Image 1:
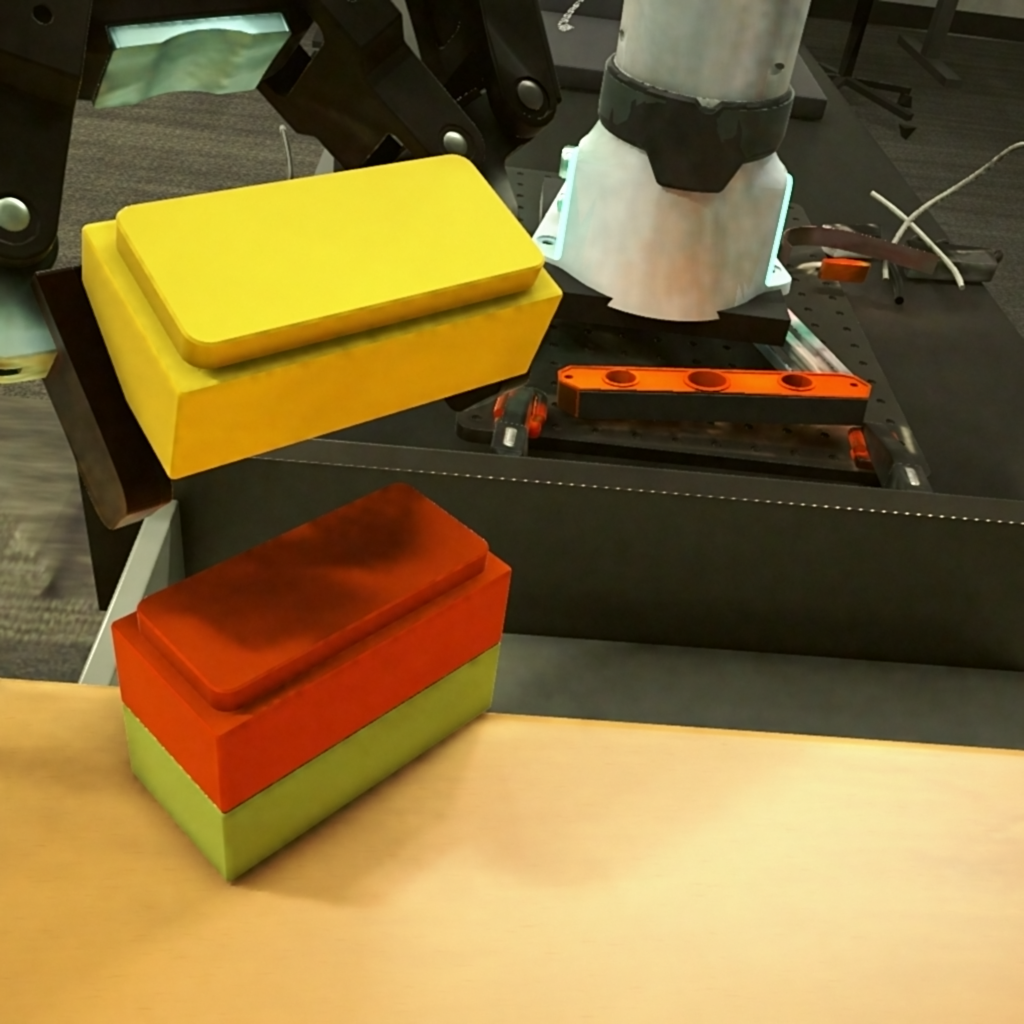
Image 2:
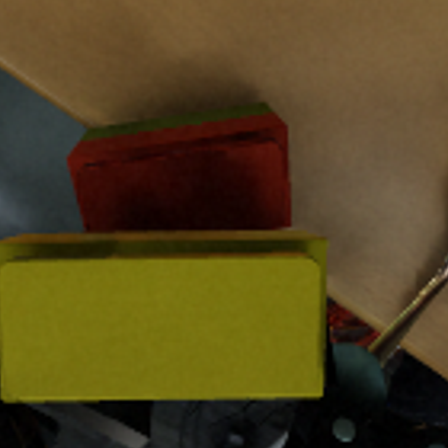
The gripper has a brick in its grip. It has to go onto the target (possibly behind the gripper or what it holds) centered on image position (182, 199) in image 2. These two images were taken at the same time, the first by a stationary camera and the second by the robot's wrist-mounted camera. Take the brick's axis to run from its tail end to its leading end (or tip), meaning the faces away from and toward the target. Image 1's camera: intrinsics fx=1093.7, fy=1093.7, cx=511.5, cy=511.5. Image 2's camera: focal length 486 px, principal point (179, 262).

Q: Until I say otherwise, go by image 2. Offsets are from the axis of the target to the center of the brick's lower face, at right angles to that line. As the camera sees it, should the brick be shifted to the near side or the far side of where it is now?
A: the near side
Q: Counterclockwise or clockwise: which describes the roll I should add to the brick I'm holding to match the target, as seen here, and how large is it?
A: Counterclockwise, 8°.
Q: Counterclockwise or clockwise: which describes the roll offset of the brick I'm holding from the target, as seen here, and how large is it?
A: Clockwise, 8°.
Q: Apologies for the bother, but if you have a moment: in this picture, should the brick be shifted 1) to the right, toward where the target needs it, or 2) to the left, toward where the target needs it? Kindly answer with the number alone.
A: 1
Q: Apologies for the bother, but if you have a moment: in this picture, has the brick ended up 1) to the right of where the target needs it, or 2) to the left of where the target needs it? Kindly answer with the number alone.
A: 2
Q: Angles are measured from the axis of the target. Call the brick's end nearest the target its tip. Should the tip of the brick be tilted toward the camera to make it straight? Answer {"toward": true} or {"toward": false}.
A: {"toward": true}
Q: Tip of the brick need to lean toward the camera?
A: Yes
